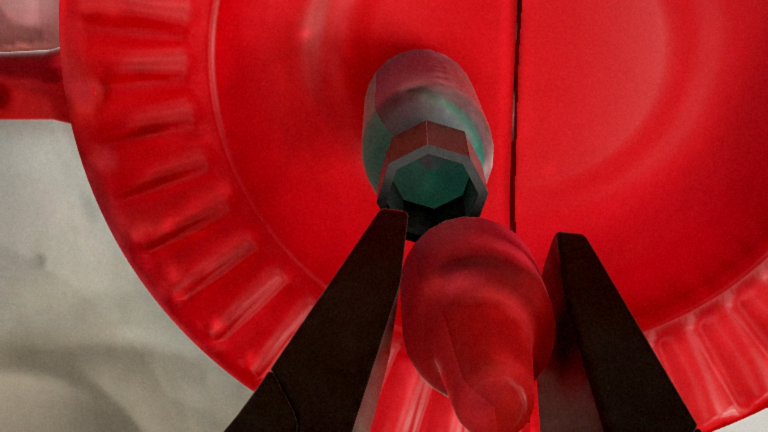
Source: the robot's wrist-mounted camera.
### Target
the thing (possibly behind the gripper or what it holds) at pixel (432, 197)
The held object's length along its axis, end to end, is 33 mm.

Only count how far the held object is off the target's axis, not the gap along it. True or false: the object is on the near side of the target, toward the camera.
False
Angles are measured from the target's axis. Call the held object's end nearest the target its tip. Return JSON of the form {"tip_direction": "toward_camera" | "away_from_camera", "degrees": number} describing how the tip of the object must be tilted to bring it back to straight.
{"tip_direction": "toward_camera", "degrees": 4}
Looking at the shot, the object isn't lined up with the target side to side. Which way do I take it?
Left
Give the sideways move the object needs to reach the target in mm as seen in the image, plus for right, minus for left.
-4.1 mm
